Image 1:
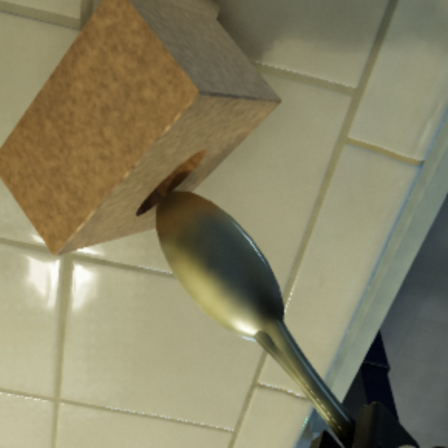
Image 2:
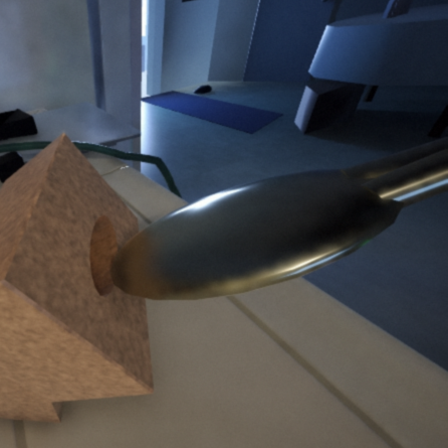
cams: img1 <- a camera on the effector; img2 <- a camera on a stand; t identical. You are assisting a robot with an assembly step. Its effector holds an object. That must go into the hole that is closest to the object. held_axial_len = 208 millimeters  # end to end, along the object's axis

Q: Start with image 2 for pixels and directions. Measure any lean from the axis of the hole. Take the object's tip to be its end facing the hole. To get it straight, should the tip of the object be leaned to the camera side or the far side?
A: Lean it 2.1° to the far side.
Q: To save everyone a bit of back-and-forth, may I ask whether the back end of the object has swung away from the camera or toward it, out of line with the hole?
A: Away
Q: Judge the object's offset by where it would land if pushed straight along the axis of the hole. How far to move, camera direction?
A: 3 mm away from the camera.
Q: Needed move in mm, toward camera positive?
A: -3 mm
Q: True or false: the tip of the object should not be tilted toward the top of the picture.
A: True
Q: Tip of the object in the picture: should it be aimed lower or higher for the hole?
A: lower
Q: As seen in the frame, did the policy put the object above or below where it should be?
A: Below
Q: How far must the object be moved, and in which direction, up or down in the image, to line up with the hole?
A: 7 mm up
